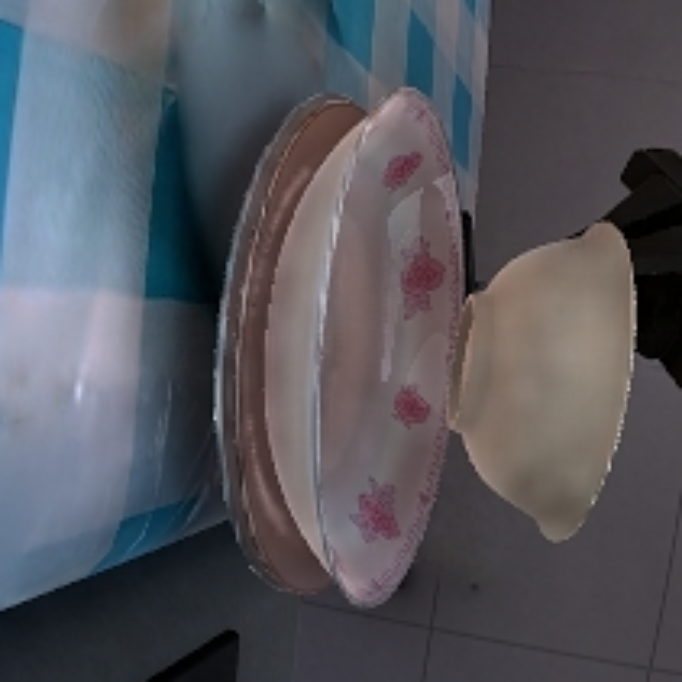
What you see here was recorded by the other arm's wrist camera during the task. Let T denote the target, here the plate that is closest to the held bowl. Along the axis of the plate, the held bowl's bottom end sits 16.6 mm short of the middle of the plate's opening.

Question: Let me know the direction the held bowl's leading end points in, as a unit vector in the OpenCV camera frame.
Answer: [-0.99, -0.15, 0.05]

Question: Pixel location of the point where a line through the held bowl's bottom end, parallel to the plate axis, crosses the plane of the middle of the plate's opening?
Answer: x=415, y=356

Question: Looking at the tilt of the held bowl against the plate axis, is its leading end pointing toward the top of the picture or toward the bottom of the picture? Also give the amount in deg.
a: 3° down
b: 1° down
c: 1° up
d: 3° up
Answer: d

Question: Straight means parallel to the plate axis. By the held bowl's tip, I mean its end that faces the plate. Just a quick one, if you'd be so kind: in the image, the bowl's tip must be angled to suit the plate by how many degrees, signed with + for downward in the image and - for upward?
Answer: +3°

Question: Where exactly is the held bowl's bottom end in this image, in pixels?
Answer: x=460, y=361

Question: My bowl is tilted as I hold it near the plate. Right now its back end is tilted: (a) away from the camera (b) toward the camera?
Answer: a

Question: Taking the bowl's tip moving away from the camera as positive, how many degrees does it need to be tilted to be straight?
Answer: 19°

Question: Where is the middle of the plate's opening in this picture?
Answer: x=409, y=346

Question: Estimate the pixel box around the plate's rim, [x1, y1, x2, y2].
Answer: [318, 94, 462, 593]

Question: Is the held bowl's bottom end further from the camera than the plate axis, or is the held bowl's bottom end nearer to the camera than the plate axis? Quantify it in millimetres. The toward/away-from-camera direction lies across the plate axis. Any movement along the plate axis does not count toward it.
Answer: Can't tell exactly from this view: somewhere between 1.0 mm further and 19.0 mm further. I'd look again from closer, or from another side.
